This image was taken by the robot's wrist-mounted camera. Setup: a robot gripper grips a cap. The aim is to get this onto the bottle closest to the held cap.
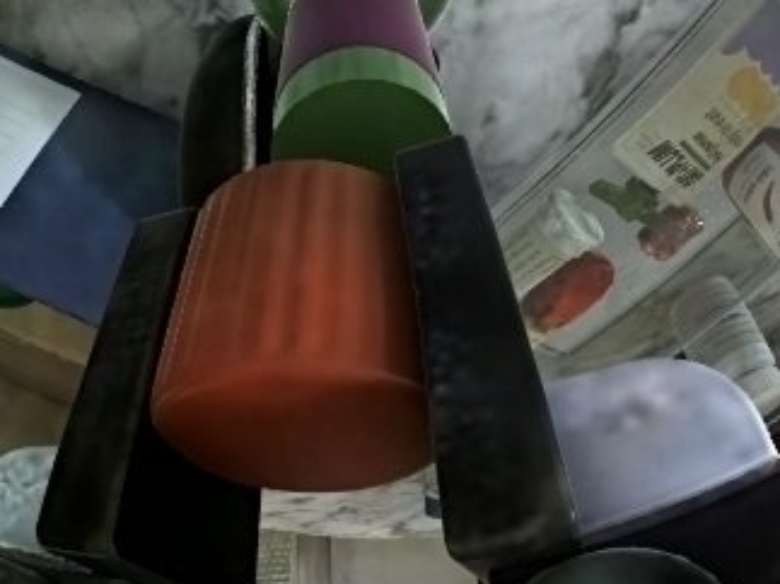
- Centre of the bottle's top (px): (363, 160)
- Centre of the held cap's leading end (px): (313, 250)
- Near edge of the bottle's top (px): (364, 78)
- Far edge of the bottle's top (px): (361, 228)
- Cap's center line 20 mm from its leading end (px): (304, 428)
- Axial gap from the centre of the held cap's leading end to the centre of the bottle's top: 10.2 mm
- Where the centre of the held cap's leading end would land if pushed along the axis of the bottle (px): (315, 187)
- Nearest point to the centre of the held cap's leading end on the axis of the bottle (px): (367, 222)
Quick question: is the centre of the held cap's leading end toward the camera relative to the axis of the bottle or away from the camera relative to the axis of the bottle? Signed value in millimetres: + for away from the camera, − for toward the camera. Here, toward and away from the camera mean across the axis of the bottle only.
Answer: 3.8
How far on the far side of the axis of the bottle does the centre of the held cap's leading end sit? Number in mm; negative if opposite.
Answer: 3.8
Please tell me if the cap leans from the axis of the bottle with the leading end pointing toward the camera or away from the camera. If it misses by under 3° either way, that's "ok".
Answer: ok
